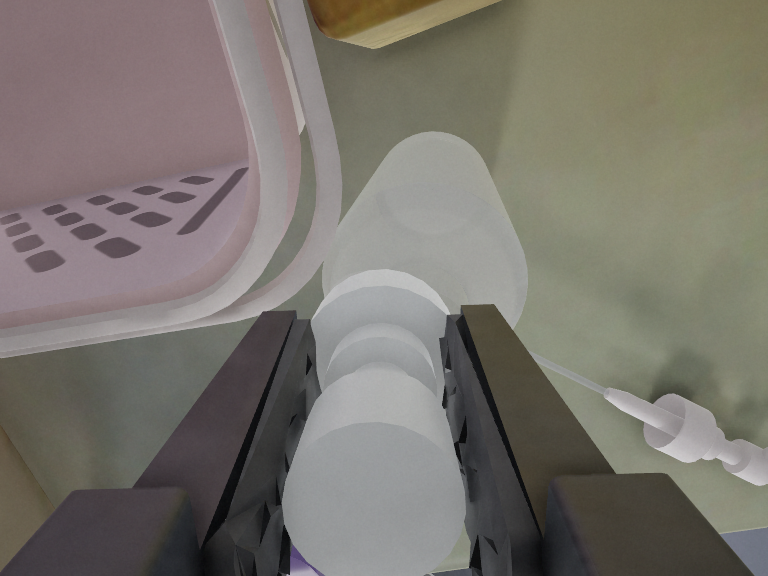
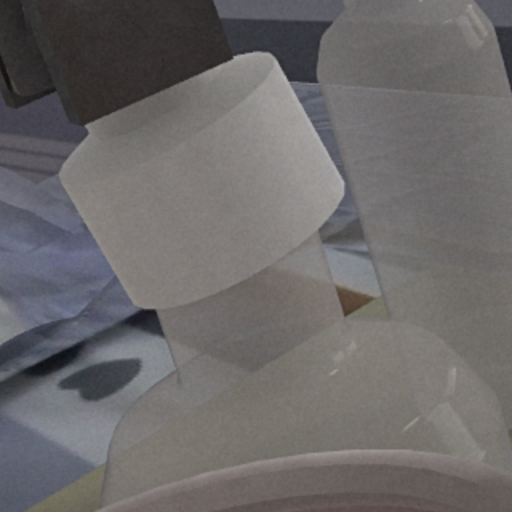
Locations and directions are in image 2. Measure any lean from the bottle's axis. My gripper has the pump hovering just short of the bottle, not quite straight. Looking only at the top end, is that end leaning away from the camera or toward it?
Away from the camera.

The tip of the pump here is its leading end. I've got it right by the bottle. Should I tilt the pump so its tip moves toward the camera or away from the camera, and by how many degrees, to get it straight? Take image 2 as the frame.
Tip away from the camera, 2°

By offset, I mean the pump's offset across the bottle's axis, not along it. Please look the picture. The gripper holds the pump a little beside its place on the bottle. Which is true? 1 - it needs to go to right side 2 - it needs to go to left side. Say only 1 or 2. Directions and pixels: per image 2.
2

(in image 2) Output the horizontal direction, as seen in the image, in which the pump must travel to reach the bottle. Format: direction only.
left

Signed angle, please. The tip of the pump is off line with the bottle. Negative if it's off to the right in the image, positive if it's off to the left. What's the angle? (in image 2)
-9°

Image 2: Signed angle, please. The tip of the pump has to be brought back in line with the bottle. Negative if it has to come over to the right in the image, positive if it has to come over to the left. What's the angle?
9°

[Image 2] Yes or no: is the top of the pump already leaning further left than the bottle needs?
yes

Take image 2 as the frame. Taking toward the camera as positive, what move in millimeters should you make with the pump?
-5.9 mm
